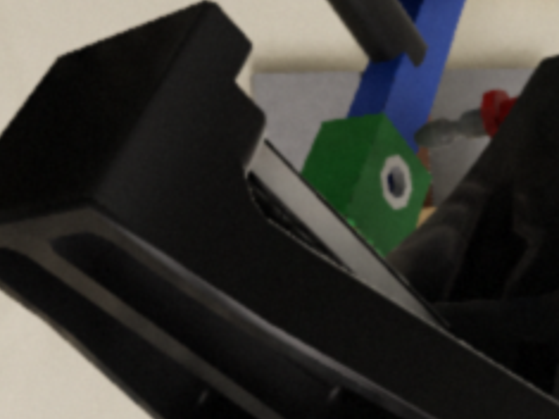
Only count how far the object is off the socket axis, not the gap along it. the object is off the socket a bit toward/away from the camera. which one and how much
away, 4.7 mm
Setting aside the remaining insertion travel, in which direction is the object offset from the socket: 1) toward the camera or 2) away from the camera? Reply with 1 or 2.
2
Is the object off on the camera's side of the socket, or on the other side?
the other side
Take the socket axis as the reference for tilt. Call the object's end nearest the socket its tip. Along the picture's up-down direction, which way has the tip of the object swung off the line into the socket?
Downward
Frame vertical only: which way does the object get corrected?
Toward the bottom
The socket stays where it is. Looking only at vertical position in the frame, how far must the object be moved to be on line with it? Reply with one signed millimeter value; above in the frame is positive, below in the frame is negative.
-8.6 mm
